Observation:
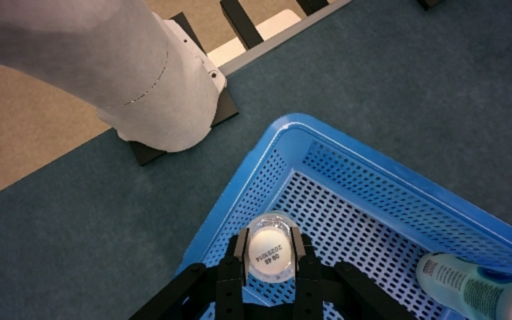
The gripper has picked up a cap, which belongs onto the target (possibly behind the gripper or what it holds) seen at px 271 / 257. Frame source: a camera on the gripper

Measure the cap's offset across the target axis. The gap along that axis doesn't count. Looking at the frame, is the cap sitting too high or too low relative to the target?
Too high
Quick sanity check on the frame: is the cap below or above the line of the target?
Above
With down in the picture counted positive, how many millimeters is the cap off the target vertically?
-8 mm
